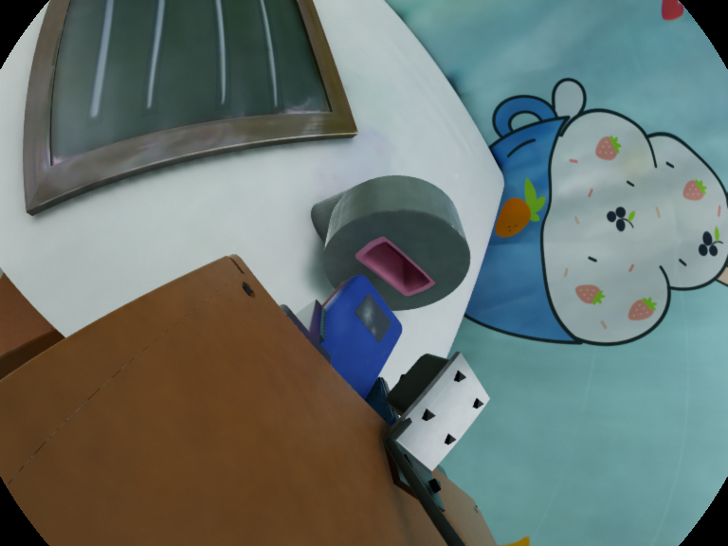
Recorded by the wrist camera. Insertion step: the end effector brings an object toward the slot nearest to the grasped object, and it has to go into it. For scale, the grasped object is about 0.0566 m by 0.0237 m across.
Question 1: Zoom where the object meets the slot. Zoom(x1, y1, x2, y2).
zoom(270, 220, 460, 410)
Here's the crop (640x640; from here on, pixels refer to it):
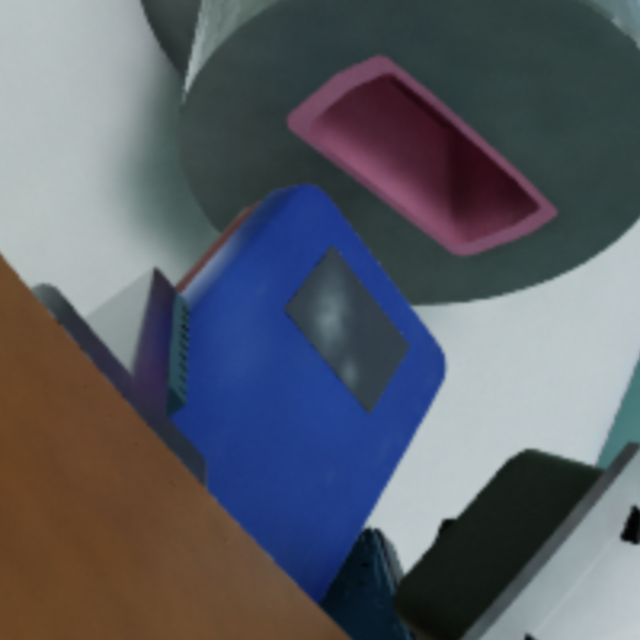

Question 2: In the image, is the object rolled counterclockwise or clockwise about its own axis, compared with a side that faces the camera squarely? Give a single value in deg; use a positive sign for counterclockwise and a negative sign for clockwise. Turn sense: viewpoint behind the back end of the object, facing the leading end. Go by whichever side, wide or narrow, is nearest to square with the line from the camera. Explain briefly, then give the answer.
Across its leading end, its midline runs from (284, 190) to (416, 362)
Square to the camera, that would run from (258, 215) to (447, 344)
So it's rolled about 26° clockwise
Answer: -26

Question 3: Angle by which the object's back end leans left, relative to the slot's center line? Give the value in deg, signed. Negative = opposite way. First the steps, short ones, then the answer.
Leading end at (352, 280)
50 mm back along its center line: (237, 444)
If it were straight, that would be at (347, 492)
The difference has a component of 107.3 px left
At about 5.31 px/mm, that's 107.3 / 5.31 = 20.2 mm
Its back end leans asin(20.2 / 50) = 24° that way, so its leading end points right
Answer: 24

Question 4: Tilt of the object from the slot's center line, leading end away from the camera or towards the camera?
Away

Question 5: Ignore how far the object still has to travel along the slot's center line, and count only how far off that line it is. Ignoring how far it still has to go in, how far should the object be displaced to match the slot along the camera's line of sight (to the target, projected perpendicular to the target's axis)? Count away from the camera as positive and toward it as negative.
-15.7 mm

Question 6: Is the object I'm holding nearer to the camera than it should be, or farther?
It's farther than it should be.

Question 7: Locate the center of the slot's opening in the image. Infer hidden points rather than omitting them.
(428, 168)

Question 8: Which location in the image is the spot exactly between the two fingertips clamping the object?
(232, 455)

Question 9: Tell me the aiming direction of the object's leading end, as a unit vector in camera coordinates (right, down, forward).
[0.45, -0.55, 0.71]

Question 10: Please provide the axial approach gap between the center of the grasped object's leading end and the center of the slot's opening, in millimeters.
18.3 mm

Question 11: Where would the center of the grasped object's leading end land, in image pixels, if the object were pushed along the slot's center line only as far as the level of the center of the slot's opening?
(353, 215)
